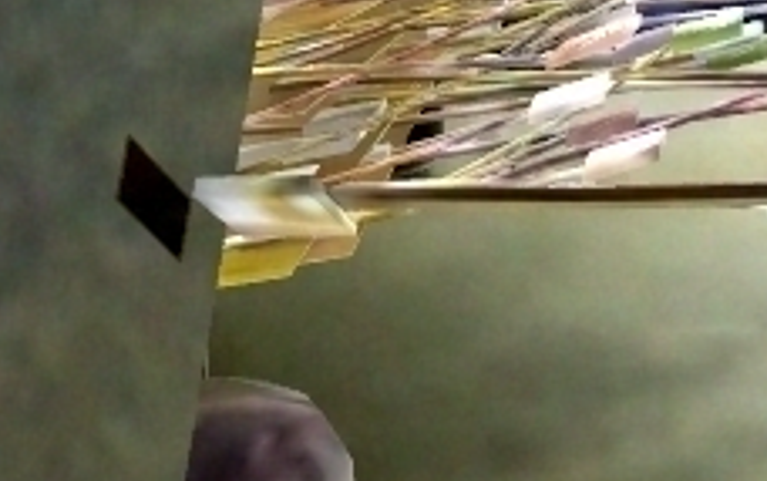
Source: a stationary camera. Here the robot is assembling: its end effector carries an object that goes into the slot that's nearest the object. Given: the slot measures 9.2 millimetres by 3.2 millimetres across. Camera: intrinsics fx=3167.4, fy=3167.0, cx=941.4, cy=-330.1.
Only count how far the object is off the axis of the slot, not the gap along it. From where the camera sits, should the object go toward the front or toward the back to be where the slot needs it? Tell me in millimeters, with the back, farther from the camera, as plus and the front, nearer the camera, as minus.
-2.0 mm
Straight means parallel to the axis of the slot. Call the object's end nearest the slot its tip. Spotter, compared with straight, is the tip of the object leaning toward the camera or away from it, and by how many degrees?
Away from the camera, 4°
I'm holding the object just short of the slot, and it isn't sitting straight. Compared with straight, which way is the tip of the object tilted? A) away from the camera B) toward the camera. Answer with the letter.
A
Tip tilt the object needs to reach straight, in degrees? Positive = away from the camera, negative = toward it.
-4°
